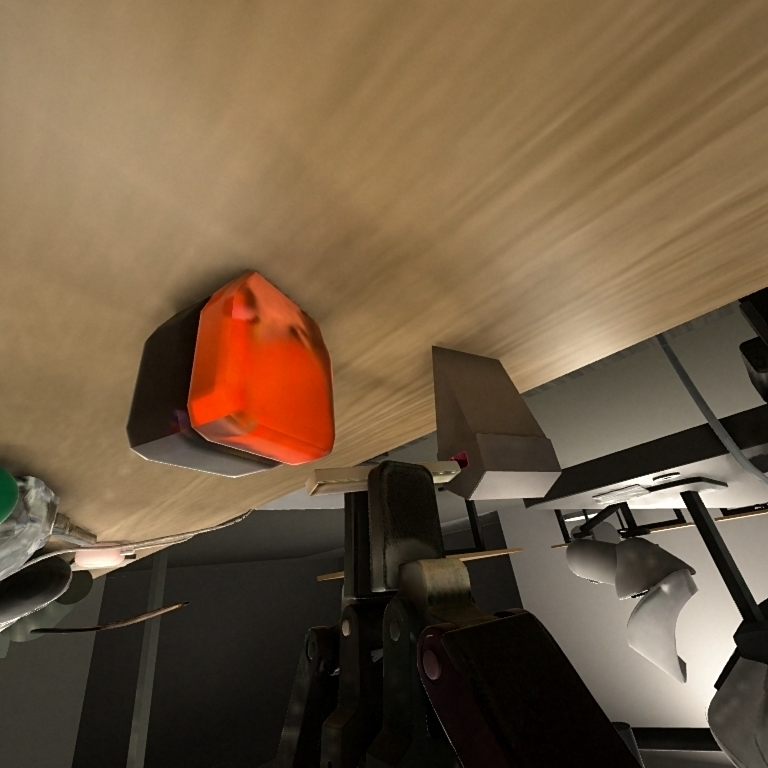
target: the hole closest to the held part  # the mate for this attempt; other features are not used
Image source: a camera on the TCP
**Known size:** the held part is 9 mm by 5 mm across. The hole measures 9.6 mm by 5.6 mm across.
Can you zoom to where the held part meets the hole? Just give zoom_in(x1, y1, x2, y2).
zoom_in(410, 420, 510, 520)
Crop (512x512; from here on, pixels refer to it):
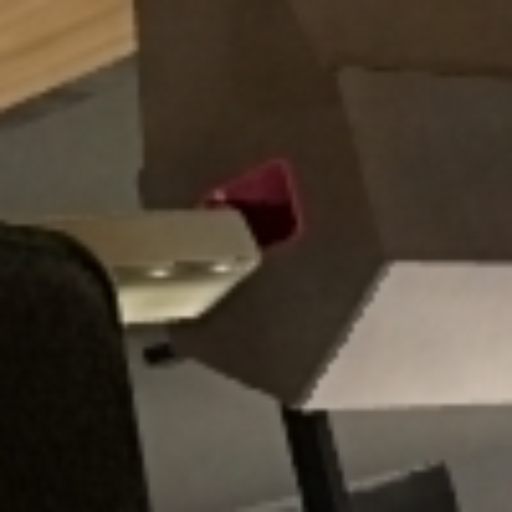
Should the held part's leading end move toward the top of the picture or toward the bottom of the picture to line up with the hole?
Up
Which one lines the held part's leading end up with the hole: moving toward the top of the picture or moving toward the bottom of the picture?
Up
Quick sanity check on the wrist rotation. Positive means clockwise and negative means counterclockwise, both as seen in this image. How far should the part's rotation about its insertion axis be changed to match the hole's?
13°
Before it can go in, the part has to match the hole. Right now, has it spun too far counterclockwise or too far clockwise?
counterclockwise
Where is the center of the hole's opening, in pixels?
[249, 216]
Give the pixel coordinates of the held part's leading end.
[218, 261]
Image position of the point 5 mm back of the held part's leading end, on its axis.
[169, 265]
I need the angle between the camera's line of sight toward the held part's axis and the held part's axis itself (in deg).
46°
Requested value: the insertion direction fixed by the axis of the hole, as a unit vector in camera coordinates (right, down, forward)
[0.86, 0.12, 0.49]
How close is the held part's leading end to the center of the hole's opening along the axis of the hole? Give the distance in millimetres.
3 mm
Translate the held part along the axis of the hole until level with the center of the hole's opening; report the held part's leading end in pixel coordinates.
[250, 262]
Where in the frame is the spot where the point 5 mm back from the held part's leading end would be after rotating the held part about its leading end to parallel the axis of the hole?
[166, 261]
